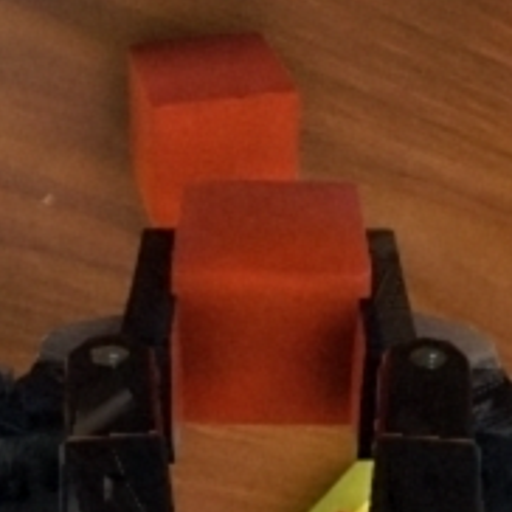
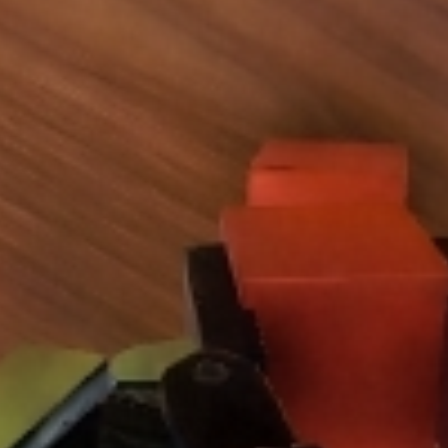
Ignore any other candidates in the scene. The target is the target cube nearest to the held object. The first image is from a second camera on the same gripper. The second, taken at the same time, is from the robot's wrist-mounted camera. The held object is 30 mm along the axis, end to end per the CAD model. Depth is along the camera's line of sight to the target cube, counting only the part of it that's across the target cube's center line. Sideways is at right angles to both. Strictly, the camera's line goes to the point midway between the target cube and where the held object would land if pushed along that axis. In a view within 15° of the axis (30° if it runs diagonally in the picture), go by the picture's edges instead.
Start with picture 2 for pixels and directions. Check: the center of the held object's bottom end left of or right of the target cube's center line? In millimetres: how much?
0 mm

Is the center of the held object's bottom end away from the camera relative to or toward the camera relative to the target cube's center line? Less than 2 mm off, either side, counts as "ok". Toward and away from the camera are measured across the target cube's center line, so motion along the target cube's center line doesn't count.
ok

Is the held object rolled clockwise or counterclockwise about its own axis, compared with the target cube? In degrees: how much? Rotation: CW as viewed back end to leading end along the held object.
0 degrees

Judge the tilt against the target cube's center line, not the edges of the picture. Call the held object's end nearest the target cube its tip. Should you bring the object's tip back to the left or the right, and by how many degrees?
The right, 16°
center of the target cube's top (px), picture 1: (227, 166)
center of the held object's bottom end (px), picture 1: (268, 252)
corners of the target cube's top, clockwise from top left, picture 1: (151, 106), (302, 90), (295, 220), (155, 239)
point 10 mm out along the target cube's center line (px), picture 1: (240, 193)
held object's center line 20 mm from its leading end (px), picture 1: (268, 317)
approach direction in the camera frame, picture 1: [-0.24, -0.56, 0.79]
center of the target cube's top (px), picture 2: (324, 248)
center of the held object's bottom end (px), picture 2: (308, 289)
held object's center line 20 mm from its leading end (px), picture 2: (332, 342)
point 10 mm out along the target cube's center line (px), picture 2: (319, 263)
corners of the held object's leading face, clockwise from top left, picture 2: (219, 205), (403, 201), (390, 366), (215, 373)
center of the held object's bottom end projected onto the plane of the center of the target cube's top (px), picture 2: (323, 245)
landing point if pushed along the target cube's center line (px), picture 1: (228, 169)

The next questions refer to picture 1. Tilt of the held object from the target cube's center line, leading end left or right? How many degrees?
12 degrees right
